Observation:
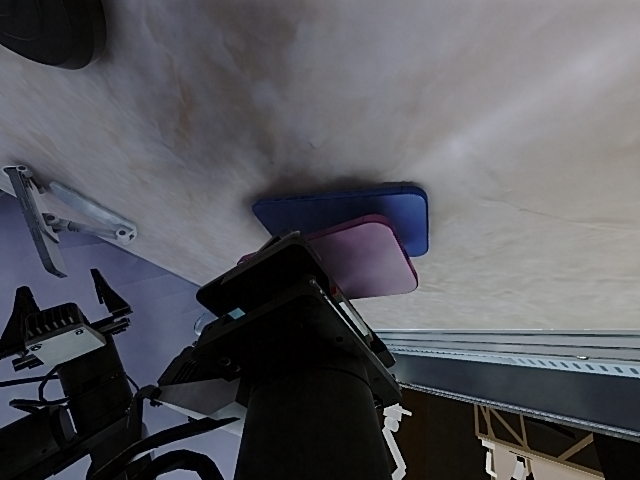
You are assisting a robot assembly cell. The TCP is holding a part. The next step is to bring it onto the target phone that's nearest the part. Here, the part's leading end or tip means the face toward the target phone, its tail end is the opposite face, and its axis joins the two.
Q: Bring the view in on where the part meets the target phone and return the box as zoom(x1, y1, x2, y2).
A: zoom(160, 40, 510, 390)
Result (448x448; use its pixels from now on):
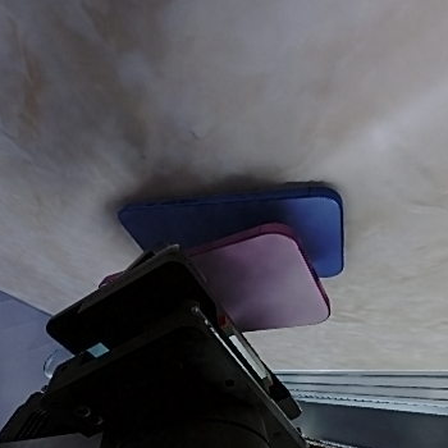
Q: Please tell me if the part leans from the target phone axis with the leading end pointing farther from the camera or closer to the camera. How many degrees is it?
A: Farther, 13 degrees
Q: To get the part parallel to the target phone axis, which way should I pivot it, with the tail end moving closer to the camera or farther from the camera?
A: Farther
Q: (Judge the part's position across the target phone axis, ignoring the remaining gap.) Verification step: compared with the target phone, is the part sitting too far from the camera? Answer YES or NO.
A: YES
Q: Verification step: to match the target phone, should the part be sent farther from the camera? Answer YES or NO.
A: NO
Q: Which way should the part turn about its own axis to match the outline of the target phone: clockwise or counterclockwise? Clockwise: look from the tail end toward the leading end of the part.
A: Clockwise
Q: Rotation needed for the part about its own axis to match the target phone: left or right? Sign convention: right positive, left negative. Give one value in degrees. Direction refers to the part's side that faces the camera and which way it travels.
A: 15
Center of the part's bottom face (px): [201, 293]
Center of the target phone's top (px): [220, 243]
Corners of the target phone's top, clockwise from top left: [109, 210], [342, 193], [343, 280], [157, 270]
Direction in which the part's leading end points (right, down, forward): [0.27, -0.65, 0.71]
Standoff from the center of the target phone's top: 31 mm
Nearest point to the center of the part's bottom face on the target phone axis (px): [207, 282]
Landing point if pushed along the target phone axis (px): [215, 256]
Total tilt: 13 degrees
